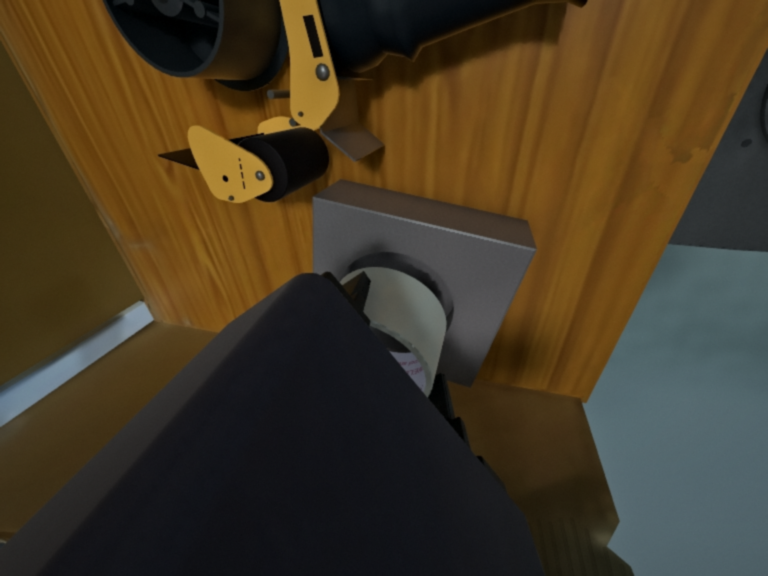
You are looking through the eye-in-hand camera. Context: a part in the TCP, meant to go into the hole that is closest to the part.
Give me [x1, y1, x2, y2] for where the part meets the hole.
[290, 230, 480, 420]
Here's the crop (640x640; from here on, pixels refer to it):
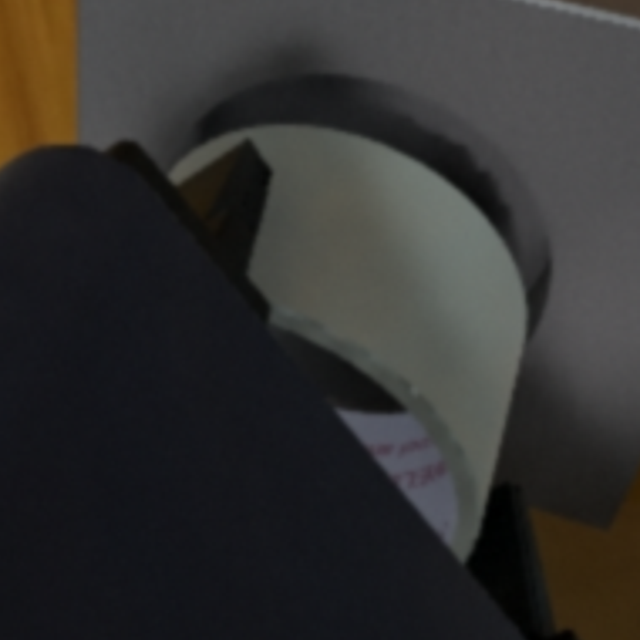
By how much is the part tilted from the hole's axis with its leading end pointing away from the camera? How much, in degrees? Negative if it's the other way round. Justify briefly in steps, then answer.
Leading end at (329, 289)
20 mm back along its center line: (298, 355)
If it were straight, that would be at (303, 350)
The difference has a component of 6.9 px away from the camera
At about 3.62 px/mm, that's 6.9 / 3.62 = 1.9 mm
Its rear end leans asin(1.9 / 20) = 5° that way, so its leading end points toward the camera
Final answer: -5
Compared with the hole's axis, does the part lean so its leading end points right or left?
Right
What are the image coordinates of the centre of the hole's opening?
(347, 255)
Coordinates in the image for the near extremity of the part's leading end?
(389, 145)
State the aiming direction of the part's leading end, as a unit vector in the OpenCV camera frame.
[0.32, -0.59, 0.74]
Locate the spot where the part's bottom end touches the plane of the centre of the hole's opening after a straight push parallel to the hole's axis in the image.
(343, 257)
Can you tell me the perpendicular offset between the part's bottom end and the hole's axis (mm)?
1.1 mm
